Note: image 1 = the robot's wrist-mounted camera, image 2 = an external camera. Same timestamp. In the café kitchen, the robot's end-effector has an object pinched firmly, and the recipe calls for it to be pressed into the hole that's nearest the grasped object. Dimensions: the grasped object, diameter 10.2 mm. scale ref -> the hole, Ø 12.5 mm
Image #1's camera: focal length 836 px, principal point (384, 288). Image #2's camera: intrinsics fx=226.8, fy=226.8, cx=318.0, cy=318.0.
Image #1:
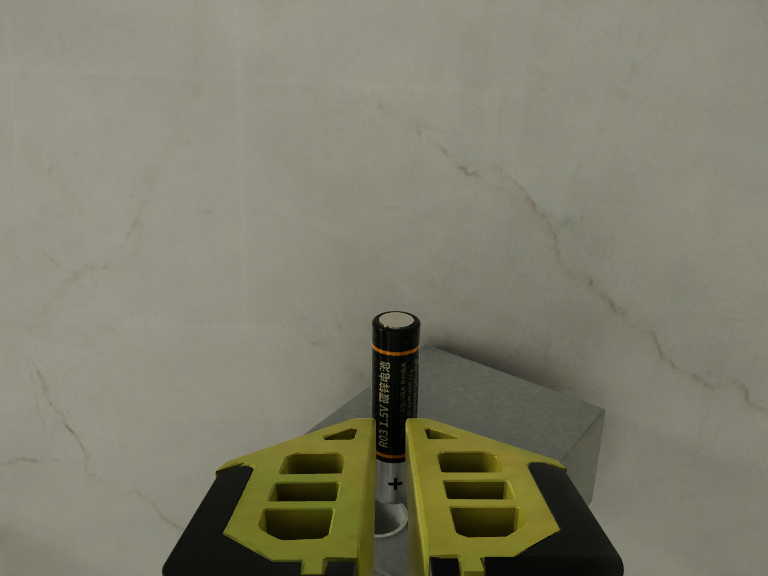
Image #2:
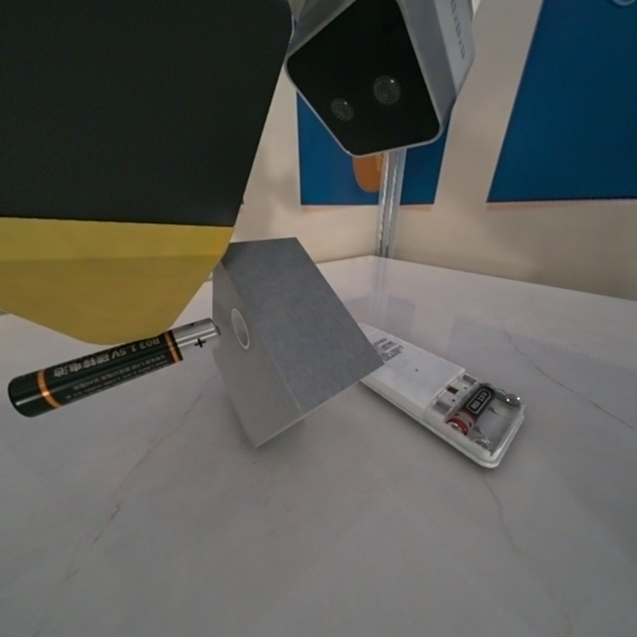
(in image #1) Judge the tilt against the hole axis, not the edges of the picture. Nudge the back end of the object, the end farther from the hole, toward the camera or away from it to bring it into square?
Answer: Toward the camera
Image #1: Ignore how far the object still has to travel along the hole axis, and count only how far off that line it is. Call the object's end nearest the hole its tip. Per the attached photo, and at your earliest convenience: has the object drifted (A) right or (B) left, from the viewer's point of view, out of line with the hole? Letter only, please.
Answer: A
